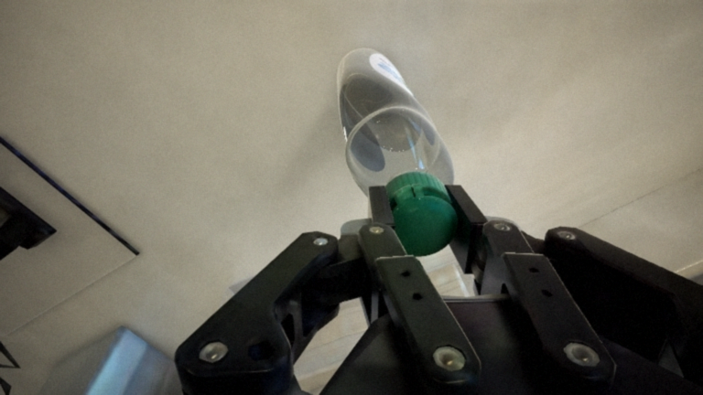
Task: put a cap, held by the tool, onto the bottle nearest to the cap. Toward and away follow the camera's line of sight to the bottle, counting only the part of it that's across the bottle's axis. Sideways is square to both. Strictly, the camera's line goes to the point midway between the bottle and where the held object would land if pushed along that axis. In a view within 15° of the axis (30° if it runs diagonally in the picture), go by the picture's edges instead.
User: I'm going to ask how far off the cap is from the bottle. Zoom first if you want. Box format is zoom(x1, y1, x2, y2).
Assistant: zoom(360, 140, 500, 280)
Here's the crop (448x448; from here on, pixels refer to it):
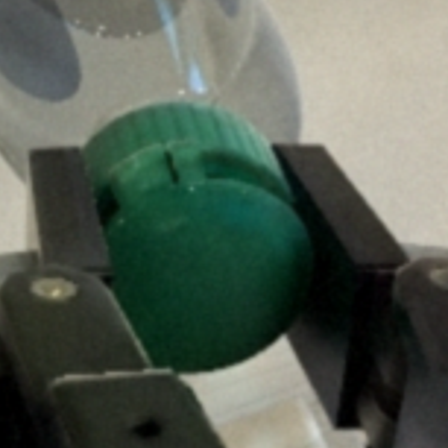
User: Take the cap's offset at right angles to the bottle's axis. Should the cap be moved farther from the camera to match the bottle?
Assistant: Yes
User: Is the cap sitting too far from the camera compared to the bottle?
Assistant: No
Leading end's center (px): (170, 197)
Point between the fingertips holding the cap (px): (165, 212)
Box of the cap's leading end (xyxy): [61, 100, 279, 286]
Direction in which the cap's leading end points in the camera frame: [-0.04, -0.51, 0.86]
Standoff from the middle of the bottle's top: 18 mm
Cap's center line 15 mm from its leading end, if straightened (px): (190, 257)
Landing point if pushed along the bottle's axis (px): (149, 135)
